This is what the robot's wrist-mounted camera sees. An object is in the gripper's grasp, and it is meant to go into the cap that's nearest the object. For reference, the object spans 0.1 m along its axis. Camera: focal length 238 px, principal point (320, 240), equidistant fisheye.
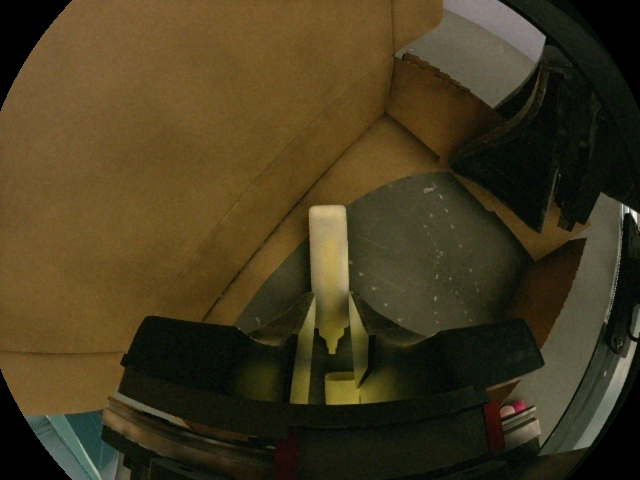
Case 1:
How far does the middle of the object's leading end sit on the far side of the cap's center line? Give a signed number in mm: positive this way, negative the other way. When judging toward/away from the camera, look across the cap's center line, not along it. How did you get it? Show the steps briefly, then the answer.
Leading end at (332, 353), cap at (342, 376)
Gap along the axis ≈ 15.3 mm
Pushed straight in, it lands at (332, 372)
Its miss has a component of 3.6 px away from the camera
Scale that way ≈ 0.57 px/mm
Offset = 3.6 / 0.57 = 6.3 mm
Answer: 6.3
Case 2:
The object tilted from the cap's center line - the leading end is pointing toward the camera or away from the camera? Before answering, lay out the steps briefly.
If it were straight, the object would be seen about 70° from end-on
It's seen about 59° from end-on
Its tail end leans 70 - 59 = 11° toward the camera, so its leading end points away from the camera
Answer: Away
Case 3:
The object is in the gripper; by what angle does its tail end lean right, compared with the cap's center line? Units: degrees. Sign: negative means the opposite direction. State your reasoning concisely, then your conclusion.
Leading end at (332, 353)
50 mm back along its center line: (330, 285)
If it were straight, that would be at (329, 283)
The difference has a component of 0.7 px right
At about 1.53 px/mm, that's 0.7 / 1.53 = 0.5 mm
Its tail end leans asin(0.5 / 50) = 1° that way, so its leading end points left
Answer: 1
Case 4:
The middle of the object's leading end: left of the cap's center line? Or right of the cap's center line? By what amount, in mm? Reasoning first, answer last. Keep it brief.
Leading end at (332, 353), cap at (342, 376)
Gap along the axis ≈ 15.3 mm
Pushed straight in, it lands at (332, 372)
Its miss has a component of 9.5 px left
Scale that way ≈ 1.44 px/mm
Offset = 9.5 / 1.44 = 6.6 mm
Answer: 6.6 mm left
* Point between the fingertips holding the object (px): (330, 290)
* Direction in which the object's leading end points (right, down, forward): [0.04, 1.00, 0.06]
